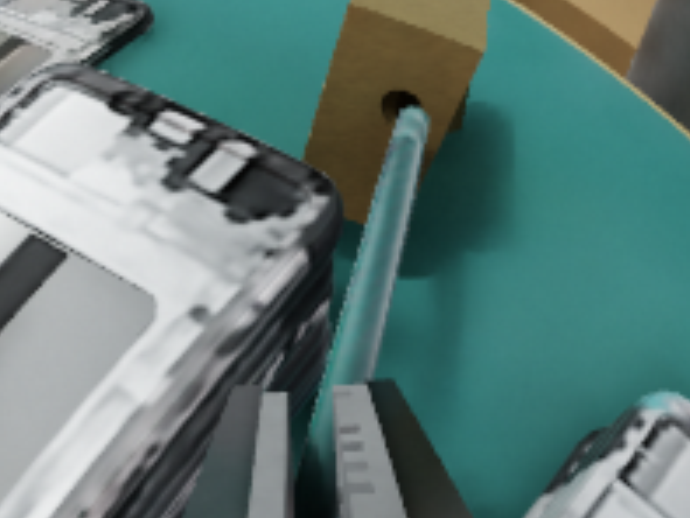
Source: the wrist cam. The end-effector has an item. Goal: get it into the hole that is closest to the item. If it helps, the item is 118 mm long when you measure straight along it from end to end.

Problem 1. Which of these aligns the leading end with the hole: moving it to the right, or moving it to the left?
left

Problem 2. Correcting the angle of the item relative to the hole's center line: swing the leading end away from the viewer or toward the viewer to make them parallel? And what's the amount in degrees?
6 deg away

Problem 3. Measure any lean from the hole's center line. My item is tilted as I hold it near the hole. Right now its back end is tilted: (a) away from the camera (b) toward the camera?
a

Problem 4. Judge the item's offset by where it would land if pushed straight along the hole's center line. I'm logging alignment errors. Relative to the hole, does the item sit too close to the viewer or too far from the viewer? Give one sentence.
It sits too close to the viewer.

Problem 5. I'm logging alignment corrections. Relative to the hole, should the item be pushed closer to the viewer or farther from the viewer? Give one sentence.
It should be pushed farther from the viewer.

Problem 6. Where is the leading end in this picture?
[415, 118]

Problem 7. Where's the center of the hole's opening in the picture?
[402, 110]

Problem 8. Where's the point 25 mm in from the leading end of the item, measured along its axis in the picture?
[391, 216]

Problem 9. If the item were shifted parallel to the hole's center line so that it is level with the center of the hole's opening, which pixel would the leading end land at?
[418, 107]
